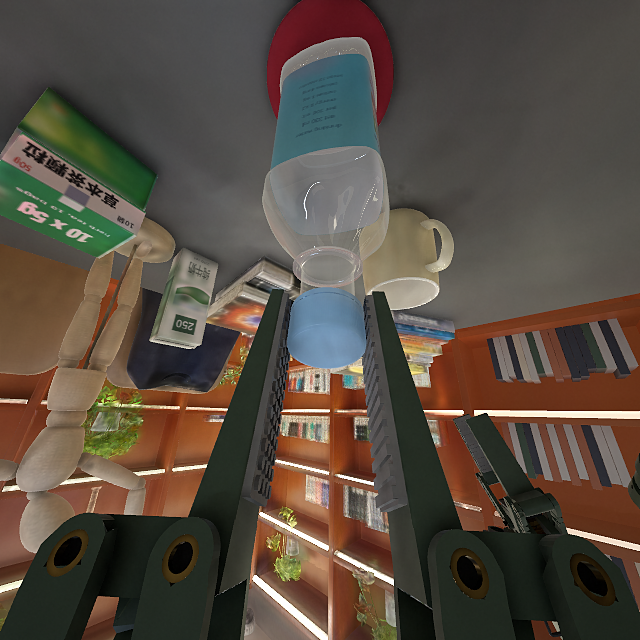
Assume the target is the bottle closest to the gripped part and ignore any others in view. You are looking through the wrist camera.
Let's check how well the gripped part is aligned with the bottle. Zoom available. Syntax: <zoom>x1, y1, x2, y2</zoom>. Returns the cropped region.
<zoom>240, 200, 450, 410</zoom>
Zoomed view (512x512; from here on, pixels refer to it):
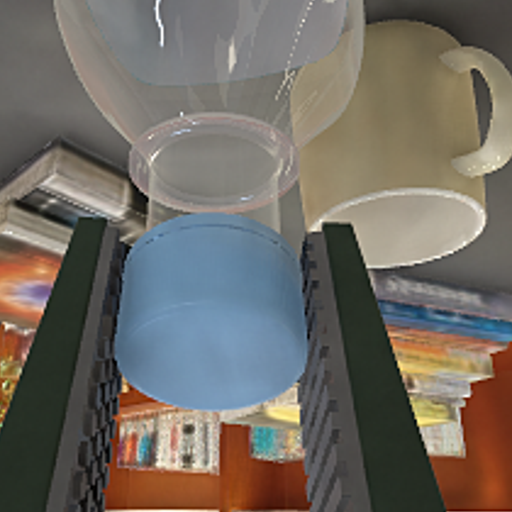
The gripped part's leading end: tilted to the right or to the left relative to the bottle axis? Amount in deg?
0°
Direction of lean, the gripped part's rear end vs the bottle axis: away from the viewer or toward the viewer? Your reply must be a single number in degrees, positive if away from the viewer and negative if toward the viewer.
-19
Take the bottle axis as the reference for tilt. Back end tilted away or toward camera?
toward
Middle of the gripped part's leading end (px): (212, 277)
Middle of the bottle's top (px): (213, 173)
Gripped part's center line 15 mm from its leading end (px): (210, 346)
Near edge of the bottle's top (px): (214, 117)
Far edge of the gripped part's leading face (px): (211, 330)
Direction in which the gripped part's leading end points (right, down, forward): [0.03, -0.76, 0.65]
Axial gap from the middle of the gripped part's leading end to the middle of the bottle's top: 23.2 mm
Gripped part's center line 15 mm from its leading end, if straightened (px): (211, 359)
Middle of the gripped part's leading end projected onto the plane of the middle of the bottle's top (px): (213, 167)
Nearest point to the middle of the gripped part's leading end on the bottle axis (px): (212, 282)
